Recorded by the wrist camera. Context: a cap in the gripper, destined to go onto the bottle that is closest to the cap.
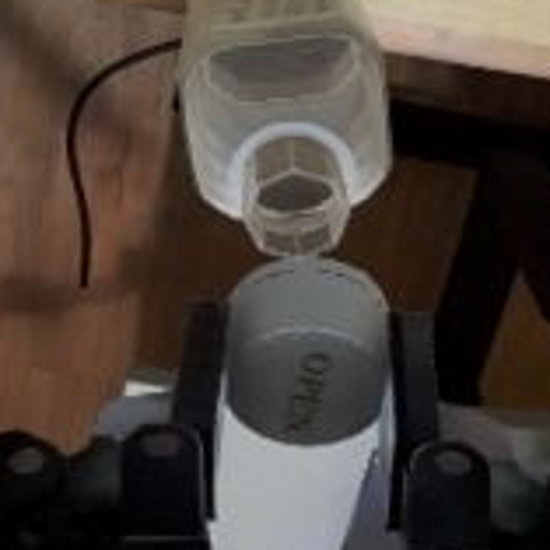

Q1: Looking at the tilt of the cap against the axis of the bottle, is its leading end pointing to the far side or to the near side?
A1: Near side

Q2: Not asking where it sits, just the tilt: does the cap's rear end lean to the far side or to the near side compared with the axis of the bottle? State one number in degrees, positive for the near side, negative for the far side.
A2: -4

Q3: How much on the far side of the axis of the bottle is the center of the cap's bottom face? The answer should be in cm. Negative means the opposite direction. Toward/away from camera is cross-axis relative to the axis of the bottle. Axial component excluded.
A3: -0.7

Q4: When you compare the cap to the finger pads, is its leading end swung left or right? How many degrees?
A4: 0 degrees
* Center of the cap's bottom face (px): (307, 320)
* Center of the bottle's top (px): (296, 216)
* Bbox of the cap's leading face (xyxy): [225, 255, 388, 378]
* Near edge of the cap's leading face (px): (300, 254)
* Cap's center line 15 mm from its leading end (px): (306, 372)
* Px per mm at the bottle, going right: 4.2
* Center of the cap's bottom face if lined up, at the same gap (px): (310, 347)
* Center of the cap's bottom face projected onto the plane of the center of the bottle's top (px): (293, 191)
